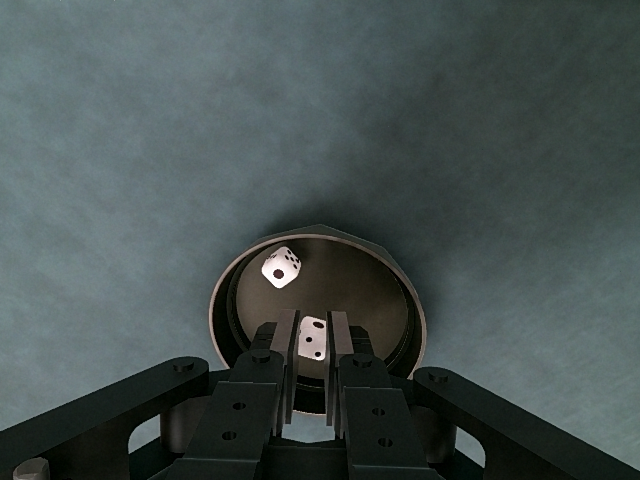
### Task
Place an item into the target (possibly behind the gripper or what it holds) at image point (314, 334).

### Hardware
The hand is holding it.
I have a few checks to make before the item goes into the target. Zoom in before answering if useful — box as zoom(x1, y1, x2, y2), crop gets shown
zoom(140, 110, 490, 460)
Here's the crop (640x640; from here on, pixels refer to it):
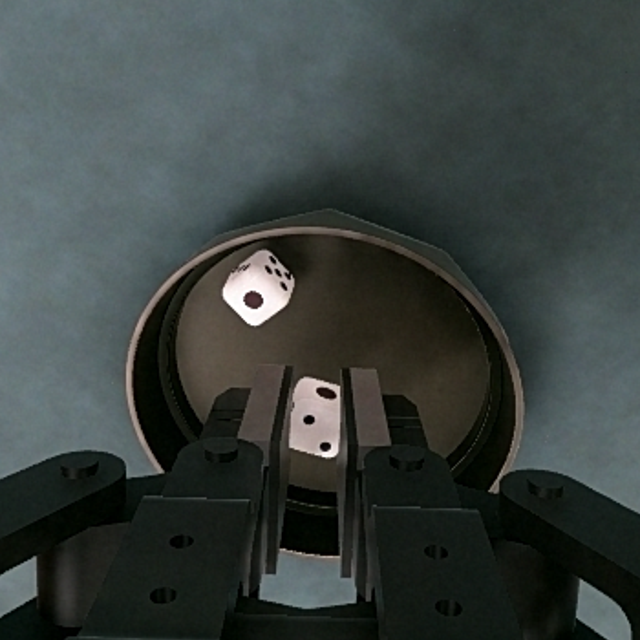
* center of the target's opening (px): (318, 410)
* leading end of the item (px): (318, 401)
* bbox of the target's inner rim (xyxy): [132, 234, 515, 556]
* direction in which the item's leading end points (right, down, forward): [0.00, -0.35, 0.94]
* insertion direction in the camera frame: [0.13, -0.41, 0.91]
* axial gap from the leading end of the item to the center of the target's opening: 5.0 mm
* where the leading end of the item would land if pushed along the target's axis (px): (321, 387)
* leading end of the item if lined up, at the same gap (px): (315, 425)

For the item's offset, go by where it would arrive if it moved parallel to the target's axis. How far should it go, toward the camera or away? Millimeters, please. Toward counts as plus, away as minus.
-5.8 mm

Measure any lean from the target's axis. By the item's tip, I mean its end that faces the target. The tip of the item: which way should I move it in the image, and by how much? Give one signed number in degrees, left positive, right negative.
-6°

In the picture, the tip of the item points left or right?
left

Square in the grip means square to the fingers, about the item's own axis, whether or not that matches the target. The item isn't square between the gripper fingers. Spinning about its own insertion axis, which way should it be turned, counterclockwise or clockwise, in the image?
counterclockwise

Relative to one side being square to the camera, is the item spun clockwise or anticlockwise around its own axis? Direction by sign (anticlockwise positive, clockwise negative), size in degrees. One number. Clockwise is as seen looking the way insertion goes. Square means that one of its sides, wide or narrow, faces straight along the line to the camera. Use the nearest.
-16

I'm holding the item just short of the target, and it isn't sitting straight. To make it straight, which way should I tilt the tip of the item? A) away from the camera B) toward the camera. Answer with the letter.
B

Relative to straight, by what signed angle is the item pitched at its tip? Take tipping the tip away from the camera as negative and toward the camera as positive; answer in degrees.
-5°
